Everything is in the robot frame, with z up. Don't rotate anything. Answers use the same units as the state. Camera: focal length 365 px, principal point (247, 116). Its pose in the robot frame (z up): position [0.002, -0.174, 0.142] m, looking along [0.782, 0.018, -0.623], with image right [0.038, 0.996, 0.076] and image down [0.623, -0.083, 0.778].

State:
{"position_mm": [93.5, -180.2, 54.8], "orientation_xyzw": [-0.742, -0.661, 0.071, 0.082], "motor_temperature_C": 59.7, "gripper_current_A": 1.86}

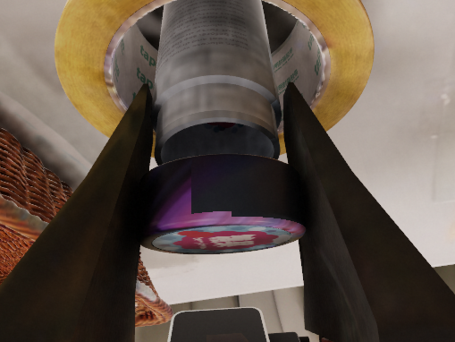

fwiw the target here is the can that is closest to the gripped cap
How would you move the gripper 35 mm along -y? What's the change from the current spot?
[0.0, -35.0, 0.0]
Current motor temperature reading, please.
59.7 C
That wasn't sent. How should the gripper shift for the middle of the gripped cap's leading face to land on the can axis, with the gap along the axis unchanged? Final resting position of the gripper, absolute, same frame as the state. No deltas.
[89.9, -180.6, 54.8]
